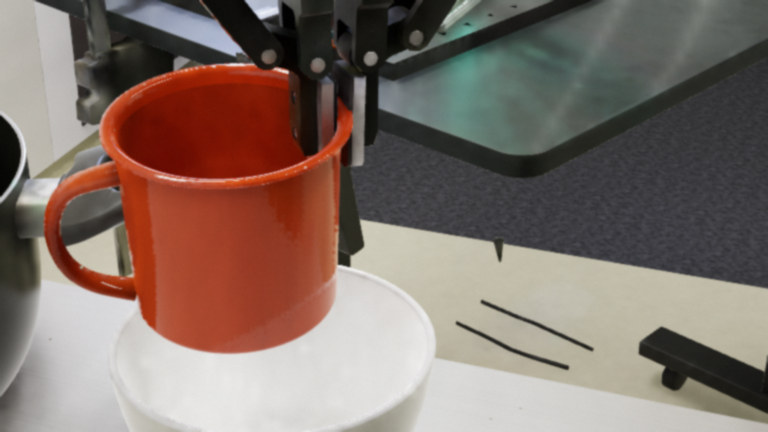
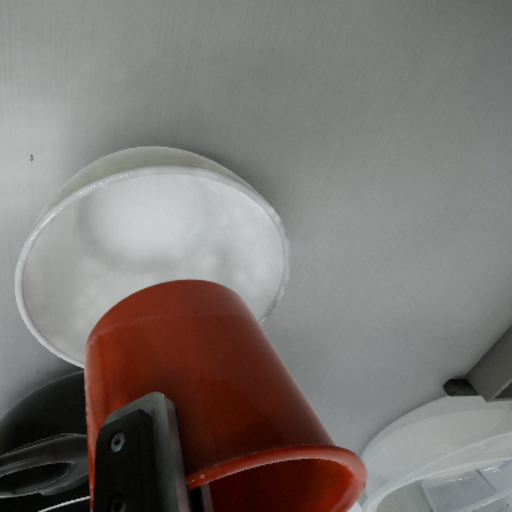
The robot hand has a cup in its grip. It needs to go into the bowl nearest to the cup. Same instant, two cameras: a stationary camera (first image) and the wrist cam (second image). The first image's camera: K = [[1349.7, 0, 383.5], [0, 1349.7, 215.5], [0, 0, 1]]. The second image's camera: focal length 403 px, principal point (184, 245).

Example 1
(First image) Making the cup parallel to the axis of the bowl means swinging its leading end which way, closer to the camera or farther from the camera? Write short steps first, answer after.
Leading end at (237, 295)
50 mm back along its center line: (231, 188)
If it were straight, that would be at (230, 182)
The difference has a component of 5.2 px closer to the camera
At about 1.18 px/mm, that's 5.2 / 1.18 = 4.4 mm
Its back end leans asin(4.4 / 50) = 5° that way, so its leading end points farther from the camera
So: Closer
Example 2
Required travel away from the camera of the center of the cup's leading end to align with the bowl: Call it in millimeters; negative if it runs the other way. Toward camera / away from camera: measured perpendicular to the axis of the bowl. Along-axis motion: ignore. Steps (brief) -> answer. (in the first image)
The first image: leading end at (237, 295), bowl at (273, 338)
The second image: leading end at (170, 342), bowl at (161, 292)
Let g be the gap along the axis, d the offset away from the first image's camera, and s the offset to the right in the first image
s ≈ -13.2 mm
In the first image it looks 17.8 mm out along the axis: 0.84 g + 0.54 d + 0.01 s = 17.8
In the second image it looks -0.2 mm across the axis (right is positive): -0.99 d - 0.17 s = -0.2
Solving: g = 19.8 mm, d = 2.5 mm
So: -2.5
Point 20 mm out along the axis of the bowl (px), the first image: (271, 296)
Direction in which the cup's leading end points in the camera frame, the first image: [-0.01, 0.84, 0.54]
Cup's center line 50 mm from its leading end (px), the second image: (203, 444)
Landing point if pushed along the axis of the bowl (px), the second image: (164, 311)
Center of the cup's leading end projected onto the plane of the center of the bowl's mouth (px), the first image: (240, 337)
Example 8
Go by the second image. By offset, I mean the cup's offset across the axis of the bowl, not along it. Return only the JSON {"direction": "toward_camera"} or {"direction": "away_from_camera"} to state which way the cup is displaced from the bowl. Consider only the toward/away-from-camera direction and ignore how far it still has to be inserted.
{"direction": "away_from_camera"}
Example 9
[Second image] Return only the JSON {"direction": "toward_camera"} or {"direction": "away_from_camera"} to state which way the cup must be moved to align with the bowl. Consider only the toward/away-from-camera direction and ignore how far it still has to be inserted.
{"direction": "toward_camera"}
